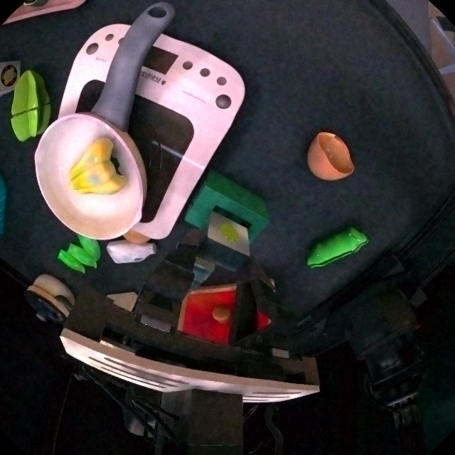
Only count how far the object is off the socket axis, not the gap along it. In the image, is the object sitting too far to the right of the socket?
No

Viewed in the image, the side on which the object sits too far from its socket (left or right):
Left

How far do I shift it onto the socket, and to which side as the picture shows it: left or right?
4 mm to the right

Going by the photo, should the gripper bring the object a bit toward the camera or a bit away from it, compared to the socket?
A bit toward the camera, 3 mm.

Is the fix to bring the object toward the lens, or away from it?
Toward the lens, 3 mm.

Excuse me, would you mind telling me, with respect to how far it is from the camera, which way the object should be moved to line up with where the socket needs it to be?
Nearer the camera
